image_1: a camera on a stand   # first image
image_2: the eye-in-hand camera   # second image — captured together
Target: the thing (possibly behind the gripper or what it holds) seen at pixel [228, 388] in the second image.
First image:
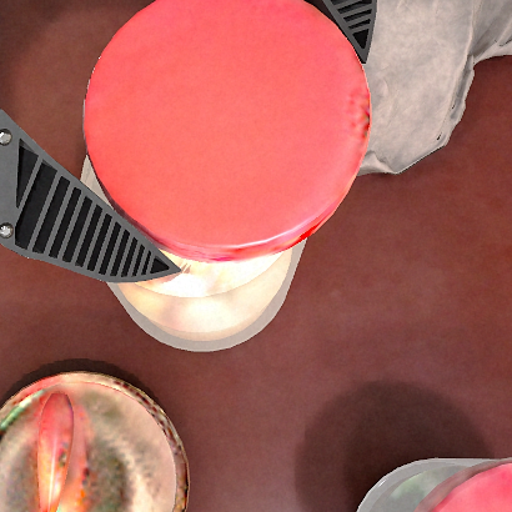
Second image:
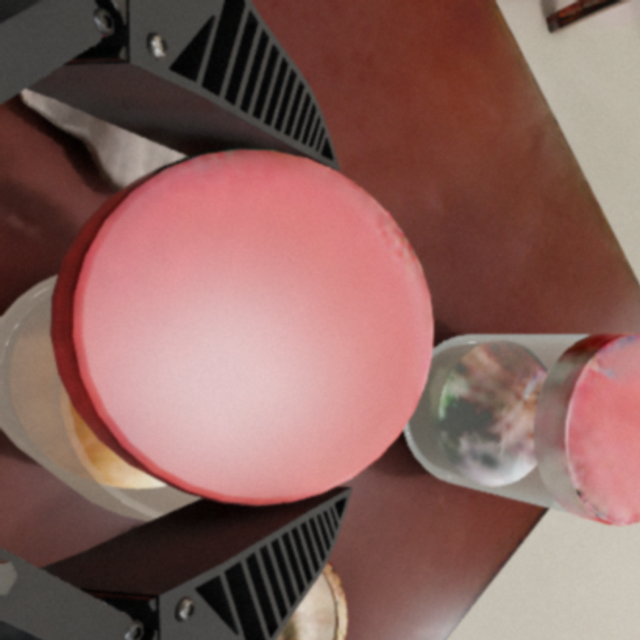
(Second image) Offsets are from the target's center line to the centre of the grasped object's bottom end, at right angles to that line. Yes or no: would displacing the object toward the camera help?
No

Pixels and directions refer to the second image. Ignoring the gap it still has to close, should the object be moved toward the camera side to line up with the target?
No

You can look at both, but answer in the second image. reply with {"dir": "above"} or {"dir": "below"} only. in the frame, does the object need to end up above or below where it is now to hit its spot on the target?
{"dir": "below"}

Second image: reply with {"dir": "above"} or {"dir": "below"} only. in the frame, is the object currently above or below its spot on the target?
{"dir": "above"}
